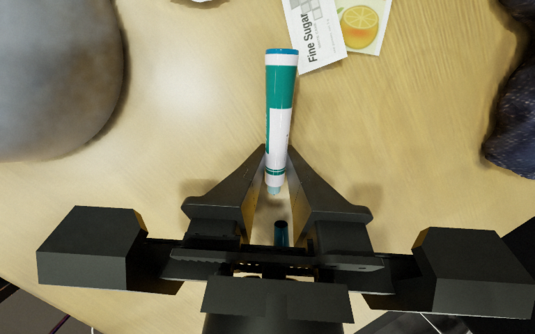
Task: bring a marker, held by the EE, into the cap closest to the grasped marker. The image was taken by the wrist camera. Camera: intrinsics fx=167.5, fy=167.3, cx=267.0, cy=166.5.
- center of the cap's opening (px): (280, 224)
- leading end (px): (273, 195)
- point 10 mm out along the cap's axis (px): (280, 214)
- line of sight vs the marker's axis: 50 degrees
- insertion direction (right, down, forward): [0.04, 0.96, 0.28]
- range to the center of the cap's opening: 17.1 cm
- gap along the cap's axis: 30.0 mm
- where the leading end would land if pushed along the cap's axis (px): (274, 223)
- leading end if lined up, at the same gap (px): (280, 195)
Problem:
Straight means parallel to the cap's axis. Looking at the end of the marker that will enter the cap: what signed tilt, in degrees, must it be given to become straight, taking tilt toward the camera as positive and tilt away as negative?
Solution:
15°
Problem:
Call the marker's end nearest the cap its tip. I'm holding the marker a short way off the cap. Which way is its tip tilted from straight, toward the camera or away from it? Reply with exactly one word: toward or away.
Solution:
away
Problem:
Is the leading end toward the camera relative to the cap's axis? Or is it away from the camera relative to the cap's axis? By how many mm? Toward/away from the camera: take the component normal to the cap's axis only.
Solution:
away, 1.7 mm
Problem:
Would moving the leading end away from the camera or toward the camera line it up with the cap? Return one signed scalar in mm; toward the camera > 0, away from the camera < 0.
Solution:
1.7
